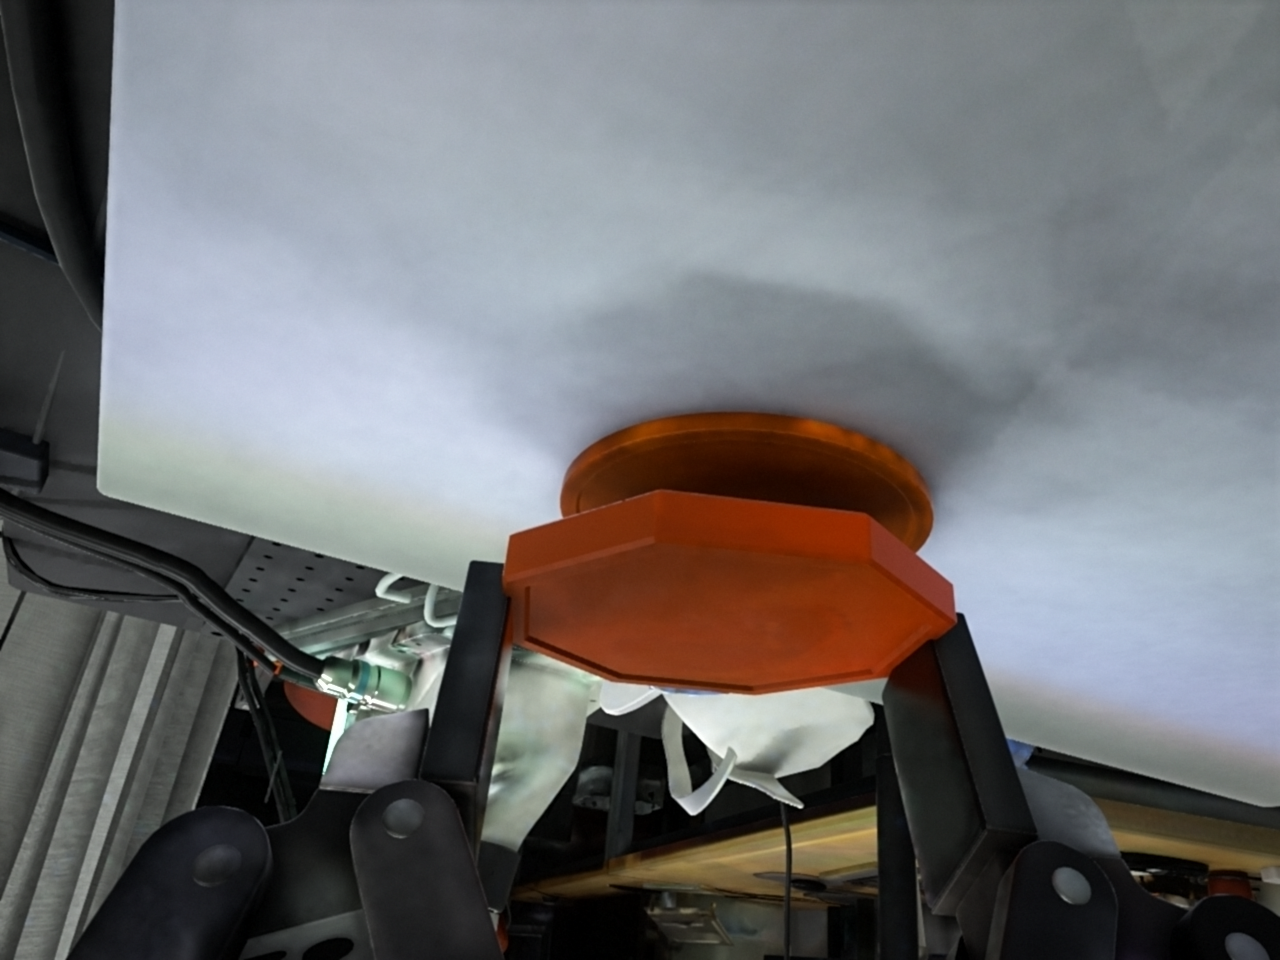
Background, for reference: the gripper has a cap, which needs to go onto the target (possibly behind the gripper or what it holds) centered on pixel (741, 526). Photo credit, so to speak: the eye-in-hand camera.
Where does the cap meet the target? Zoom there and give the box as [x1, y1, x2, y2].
[310, 30, 1050, 770]
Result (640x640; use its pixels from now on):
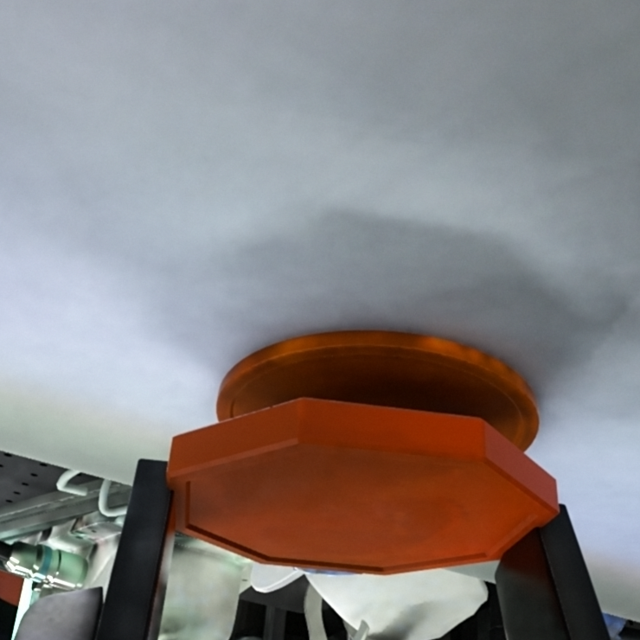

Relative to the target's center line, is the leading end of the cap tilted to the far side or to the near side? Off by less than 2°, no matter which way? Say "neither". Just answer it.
neither

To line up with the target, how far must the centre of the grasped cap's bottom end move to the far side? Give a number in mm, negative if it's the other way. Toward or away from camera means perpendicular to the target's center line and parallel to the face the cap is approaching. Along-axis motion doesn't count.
17

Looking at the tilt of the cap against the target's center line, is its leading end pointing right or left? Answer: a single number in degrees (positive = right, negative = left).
-1
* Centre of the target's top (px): [372, 429]
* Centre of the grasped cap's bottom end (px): [352, 484]
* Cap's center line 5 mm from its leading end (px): [351, 510]
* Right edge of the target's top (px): [537, 438]
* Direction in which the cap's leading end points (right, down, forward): [0.08, -0.88, 0.48]
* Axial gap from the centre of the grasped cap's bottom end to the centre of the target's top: 19 mm
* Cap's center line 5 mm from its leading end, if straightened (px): [350, 510]
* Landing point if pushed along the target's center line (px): [357, 389]
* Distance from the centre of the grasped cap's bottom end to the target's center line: 17 mm
